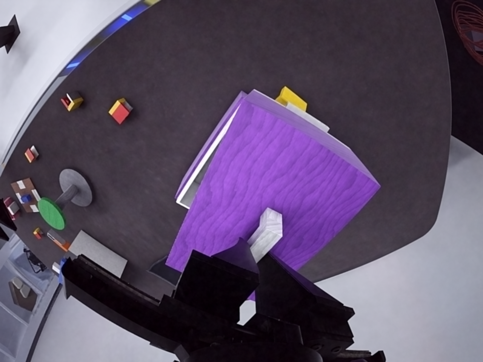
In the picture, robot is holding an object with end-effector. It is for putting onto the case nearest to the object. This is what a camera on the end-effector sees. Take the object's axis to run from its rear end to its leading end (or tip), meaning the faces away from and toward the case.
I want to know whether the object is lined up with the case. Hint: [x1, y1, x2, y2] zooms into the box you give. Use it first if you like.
[110, 30, 410, 330]
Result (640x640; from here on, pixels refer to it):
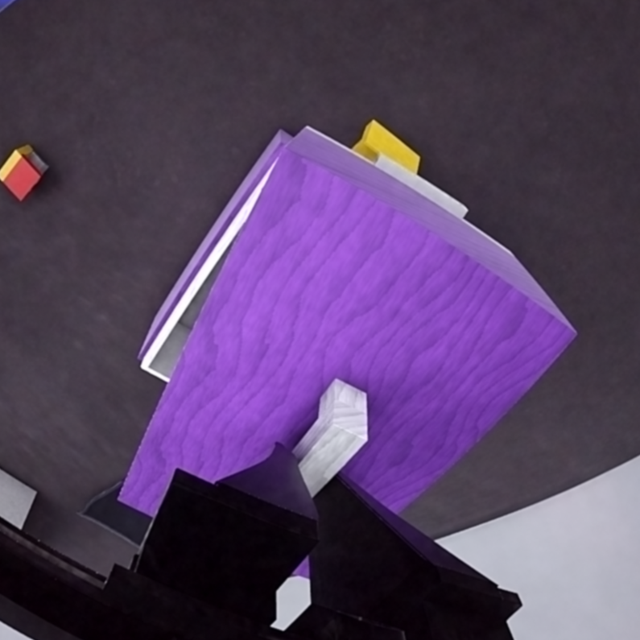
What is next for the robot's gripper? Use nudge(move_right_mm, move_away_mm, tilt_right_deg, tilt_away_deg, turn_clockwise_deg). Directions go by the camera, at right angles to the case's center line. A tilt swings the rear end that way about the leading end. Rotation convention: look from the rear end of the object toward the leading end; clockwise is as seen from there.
nudge(-25.2, 14.5, 8, 3, 8)
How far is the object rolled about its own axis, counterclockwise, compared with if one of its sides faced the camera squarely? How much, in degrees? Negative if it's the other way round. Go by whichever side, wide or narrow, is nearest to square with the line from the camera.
-23
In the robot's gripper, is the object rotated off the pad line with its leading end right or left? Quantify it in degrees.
0°
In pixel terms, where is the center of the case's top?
(270,316)
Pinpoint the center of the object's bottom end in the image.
(318,339)
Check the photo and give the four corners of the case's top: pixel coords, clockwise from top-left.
(282,155), (422,257), (262,430), (140,368)
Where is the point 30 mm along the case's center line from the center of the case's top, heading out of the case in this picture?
(270,344)
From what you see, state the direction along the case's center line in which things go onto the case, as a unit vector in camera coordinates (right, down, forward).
[0.00, -0.52, 0.85]
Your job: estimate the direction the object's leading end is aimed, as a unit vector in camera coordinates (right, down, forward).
[0.14, -0.48, 0.86]
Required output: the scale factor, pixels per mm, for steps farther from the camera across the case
1.4
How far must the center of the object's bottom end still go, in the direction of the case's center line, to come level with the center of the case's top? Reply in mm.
48 mm
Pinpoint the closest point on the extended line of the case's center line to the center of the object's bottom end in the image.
(269,364)
